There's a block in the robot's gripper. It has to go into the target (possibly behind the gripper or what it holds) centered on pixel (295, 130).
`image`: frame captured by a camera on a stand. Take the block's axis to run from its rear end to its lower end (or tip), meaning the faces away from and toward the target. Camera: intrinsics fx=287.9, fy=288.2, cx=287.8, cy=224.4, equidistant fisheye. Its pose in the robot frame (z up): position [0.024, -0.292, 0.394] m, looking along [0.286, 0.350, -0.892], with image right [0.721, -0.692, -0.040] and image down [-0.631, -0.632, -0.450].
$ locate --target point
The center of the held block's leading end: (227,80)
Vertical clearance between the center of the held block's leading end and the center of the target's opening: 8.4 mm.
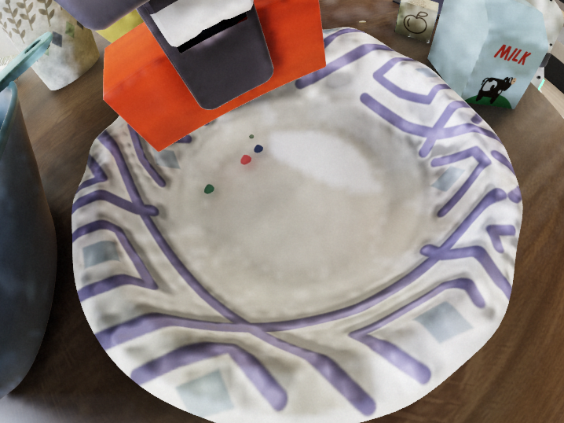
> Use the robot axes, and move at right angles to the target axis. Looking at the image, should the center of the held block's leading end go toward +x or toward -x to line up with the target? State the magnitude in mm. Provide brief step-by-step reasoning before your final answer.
Move to the right ≈ 19.0 mm, along [0.82, -0.57, 0.00]
Move away from the viewer ≈ -20.6 mm, along [0.57, 0.82, 0.00]
x: 19.0 × 0.82 + -20.6 × 0.57 = 3.8 mm
=> +x, 3.8 mm

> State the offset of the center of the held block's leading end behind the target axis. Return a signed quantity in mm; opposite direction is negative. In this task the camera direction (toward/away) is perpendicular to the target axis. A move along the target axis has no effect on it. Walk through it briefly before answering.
Lower end at (227,80), target at (295,130)
Gap along the axis ≈ 8.4 mm
Pushed straight in, it lands at (231,99)
Its miss has a component of 39.9 px away from the viewer
Scale that way ≈ 1.94 px/mm
Offset = 39.9 / 1.94 = 20.6 mm
=> 20.6

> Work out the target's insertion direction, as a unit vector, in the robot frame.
[0.00, 0.00, -1.00]

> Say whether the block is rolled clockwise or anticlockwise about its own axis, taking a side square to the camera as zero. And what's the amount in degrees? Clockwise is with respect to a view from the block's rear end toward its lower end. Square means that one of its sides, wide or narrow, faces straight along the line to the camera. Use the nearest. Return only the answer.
anticlockwise, 1°

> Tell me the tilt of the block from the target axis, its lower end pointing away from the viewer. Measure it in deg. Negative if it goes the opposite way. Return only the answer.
8

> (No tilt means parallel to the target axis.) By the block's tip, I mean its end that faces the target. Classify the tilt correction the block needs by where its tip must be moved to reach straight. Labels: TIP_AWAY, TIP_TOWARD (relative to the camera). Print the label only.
TIP_TOWARD

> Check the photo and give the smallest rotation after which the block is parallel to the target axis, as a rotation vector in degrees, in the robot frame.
[-2, 12, 0]

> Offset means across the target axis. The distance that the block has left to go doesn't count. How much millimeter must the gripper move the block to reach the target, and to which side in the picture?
19.0 mm to the right

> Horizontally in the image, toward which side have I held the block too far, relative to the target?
The left.

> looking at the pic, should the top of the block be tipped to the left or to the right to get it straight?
right

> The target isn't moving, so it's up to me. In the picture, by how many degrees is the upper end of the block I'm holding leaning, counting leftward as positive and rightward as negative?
9°
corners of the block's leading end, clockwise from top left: (146,99), (288,27), (327,67), (158,154)
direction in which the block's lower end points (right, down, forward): [0.17, 0.29, 0.94]
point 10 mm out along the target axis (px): (294,105)
